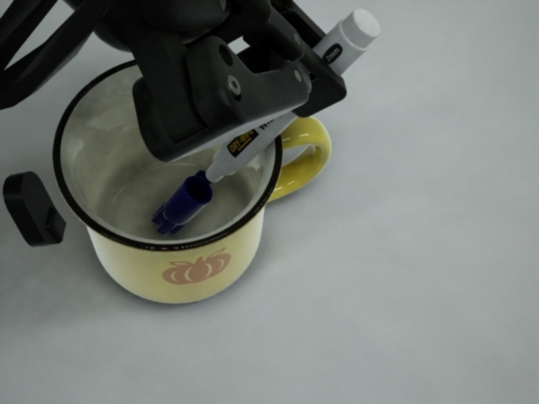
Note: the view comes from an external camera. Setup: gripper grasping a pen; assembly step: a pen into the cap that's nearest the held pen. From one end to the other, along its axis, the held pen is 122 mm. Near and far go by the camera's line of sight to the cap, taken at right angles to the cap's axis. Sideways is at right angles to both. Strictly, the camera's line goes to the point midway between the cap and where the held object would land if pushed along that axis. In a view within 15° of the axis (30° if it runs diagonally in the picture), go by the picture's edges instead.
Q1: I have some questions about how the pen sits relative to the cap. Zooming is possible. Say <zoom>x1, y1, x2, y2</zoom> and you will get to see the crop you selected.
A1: <zoom>140, 140, 240, 240</zoom>
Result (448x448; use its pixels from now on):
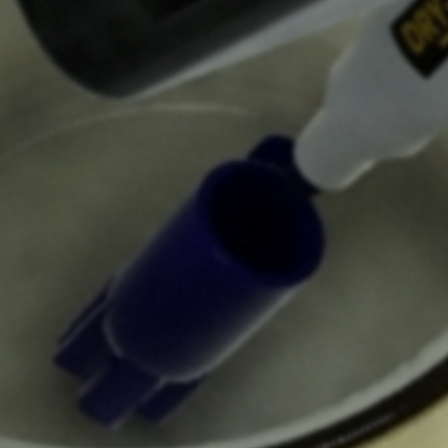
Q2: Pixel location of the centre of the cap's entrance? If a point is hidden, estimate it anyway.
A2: (262, 221)
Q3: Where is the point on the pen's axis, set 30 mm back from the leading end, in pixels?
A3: (431, 52)
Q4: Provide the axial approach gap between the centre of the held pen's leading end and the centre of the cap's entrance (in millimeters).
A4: 3.2 mm
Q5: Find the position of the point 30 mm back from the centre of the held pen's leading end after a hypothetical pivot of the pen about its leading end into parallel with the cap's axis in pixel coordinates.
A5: (431, 51)
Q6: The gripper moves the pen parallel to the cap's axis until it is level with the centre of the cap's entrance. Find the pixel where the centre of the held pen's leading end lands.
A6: (276, 208)
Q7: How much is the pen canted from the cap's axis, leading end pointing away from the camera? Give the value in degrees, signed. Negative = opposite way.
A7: 0
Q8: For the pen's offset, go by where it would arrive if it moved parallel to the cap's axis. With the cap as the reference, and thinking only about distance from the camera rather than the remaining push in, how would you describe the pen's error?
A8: Further from the camera than the target
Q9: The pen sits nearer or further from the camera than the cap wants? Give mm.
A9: Further, 2.8 mm.
